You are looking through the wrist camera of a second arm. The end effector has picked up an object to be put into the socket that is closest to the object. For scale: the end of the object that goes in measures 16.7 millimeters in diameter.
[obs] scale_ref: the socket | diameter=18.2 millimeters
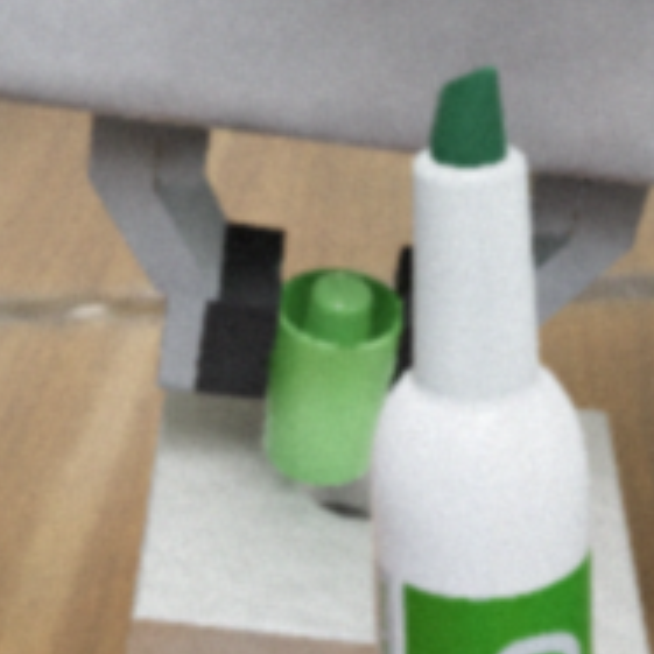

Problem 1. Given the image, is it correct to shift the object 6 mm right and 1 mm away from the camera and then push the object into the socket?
No. Tilt the object's tail end 3 deg right, pivoting on its leading end. Then make that move, and push it straight in.
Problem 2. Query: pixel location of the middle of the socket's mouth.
(357, 470)
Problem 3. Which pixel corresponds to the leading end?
(320, 446)
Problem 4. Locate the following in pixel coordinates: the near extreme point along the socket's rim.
(346, 517)
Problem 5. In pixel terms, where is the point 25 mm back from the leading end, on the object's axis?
(340, 302)
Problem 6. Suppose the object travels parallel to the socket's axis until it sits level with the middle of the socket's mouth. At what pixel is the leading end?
(315, 466)
